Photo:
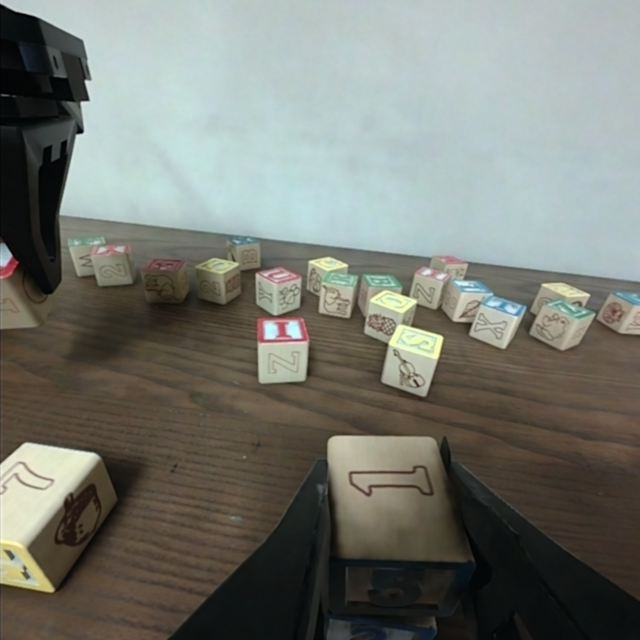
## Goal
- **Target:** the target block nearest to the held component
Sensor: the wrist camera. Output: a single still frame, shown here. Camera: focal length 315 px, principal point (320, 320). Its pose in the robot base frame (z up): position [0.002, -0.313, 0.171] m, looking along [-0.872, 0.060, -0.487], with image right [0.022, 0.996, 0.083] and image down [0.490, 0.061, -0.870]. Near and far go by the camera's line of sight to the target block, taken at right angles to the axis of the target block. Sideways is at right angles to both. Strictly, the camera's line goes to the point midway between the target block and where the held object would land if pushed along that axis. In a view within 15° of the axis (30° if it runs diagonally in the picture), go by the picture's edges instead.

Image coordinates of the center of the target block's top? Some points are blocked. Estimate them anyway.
(377, 553)
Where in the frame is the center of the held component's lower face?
(381, 547)
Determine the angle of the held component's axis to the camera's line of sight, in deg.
23.8 deg
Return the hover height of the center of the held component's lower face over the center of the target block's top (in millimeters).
3.7 mm
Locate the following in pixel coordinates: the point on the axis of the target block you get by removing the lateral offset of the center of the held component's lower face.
(379, 547)
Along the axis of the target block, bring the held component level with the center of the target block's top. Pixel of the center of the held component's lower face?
(379, 553)
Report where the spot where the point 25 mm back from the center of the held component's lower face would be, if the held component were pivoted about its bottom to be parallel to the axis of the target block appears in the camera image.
(399, 495)
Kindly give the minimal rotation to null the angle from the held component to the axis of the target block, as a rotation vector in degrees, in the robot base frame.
[-7, -2, 0]
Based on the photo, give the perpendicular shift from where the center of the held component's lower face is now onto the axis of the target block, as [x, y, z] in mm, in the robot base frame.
[0.0, -0.7, 0.0]
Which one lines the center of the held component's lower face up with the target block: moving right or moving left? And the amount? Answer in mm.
left, 0.6 mm
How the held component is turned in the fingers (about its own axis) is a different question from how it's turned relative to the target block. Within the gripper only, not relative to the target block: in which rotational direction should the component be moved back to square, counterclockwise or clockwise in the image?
Clockwise
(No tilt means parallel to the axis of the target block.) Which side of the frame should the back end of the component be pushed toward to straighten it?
Right
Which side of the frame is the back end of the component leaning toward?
Left
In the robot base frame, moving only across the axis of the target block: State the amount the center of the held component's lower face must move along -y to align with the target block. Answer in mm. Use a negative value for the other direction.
0.7
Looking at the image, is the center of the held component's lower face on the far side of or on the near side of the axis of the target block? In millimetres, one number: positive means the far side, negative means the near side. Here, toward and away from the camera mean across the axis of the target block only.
0.3
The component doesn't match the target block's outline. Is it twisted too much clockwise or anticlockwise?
anticlockwise
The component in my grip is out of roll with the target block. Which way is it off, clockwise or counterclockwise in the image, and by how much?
Counterclockwise, by 3.3°.
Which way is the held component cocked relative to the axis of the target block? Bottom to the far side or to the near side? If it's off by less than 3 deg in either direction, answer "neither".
far side
